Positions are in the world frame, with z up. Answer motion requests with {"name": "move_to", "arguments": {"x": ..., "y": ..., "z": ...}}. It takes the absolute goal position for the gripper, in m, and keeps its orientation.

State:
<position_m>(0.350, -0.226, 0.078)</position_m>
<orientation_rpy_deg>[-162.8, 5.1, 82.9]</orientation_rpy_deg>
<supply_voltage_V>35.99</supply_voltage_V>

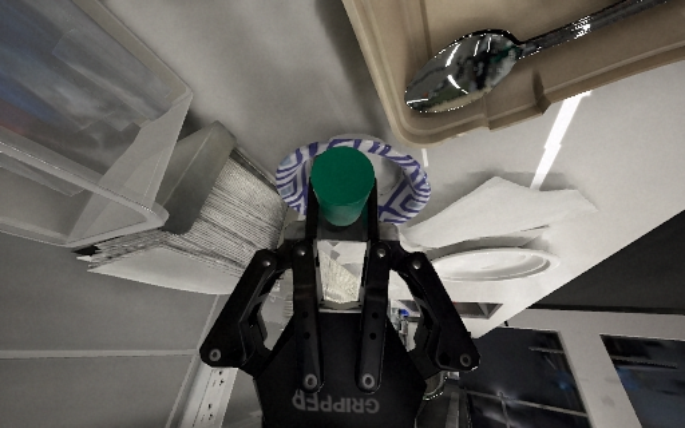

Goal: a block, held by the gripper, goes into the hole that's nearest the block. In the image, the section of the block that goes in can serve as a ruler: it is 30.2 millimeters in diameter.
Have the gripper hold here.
{"name": "move_to", "arguments": {"x": 0.350, "y": -0.226, "z": 0.078}}
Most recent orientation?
[-162.8, 5.1, 82.9]
